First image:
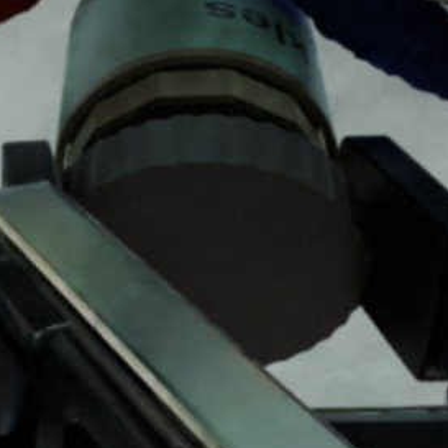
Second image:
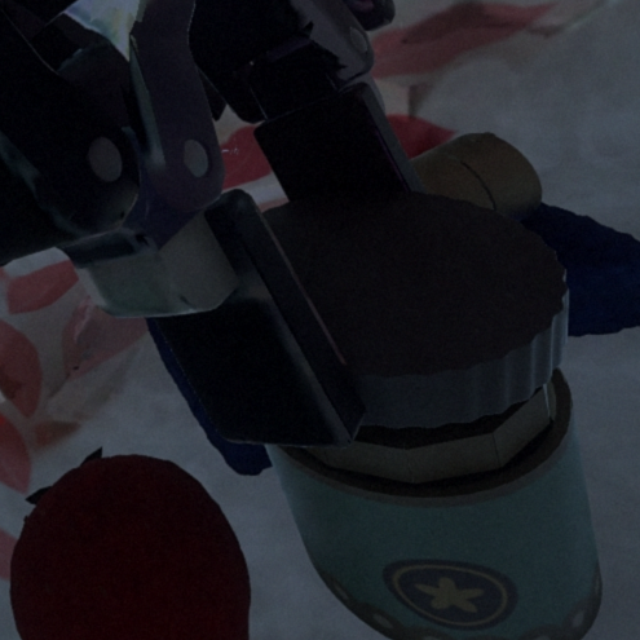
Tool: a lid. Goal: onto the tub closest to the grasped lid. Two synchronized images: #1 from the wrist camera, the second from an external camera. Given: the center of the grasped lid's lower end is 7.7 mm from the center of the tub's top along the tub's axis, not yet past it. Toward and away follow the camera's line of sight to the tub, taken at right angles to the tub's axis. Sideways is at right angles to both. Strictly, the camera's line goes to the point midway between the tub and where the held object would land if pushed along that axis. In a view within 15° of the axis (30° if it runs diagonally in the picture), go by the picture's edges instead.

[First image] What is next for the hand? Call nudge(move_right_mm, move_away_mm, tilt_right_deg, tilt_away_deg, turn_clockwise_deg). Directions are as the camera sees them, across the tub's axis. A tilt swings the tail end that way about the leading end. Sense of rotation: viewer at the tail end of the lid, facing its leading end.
nudge(-0.3, 0.5, 0, -6, 0)
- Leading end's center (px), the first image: [197, 232]
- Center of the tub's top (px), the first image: [194, 203]
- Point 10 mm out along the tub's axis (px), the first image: [195, 244]
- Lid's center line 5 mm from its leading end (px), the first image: [198, 255]
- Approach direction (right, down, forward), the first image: [0.14, -0.64, 0.76]
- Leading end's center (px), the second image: [363, 311]
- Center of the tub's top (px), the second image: [376, 346]
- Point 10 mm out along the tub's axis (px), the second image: [363, 301]
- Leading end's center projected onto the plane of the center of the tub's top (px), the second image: [373, 345]
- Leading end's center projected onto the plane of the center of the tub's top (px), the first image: [196, 201]
